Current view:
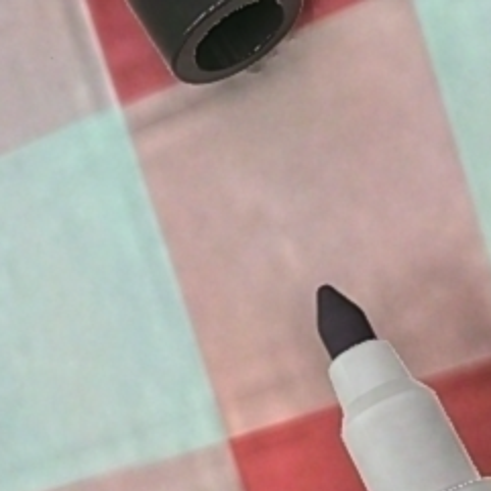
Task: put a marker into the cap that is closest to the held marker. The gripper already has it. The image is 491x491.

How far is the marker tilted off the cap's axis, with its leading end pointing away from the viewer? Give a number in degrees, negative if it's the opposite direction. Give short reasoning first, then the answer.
If it were straight, the marker would be seen about 75° from end-on
It's seen about 70° from end-on
Its rear end leans 75 - 70 = 5° toward the viewer, so its leading end points away from the viewer
Answer: +5
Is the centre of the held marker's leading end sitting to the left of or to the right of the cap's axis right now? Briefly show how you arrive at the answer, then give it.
Leading end at (322, 286), cap at (239, 36)
Gap along the axis ≈ 28.7 mm
Pushed straight in, it lands at (166, 58)
Its miss has a component of 72.4 px to the left
Scale that way ≈ 9.51 px/mm
Offset = 72.4 / 9.51 = 7.6 mm
Answer: Left
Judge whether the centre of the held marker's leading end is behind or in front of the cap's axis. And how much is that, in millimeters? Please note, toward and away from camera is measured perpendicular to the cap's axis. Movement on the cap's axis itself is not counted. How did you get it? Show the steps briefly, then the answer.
Leading end at (322, 286), cap at (239, 36)
Gap along the axis ≈ 28.7 mm
Pushed straight in, it lands at (166, 58)
Its miss has a component of 22.5 px toward the viewer
Scale that way ≈ 4.29 px/mm
Offset = 22.5 / 4.29 = 5.2 mm
Answer: 5.2 mm in front
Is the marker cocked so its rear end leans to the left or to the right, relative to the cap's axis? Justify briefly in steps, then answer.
Leading end at (322, 286)
20 mm back along its center line: (409, 456)
If it were straight, that would be at (431, 447)
The difference has a component of 23.0 px to the left
At about 9.78 px/mm, that's 23.0 / 9.78 = 2.4 mm
Its rear end leans asin(2.4 / 20) = 7° that way, so its leading end points to the right
Answer: Left
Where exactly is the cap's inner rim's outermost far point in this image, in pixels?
(251, 54)
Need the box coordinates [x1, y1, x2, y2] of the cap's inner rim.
[195, 0, 283, 70]
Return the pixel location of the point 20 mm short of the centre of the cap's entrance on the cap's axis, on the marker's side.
(344, 189)
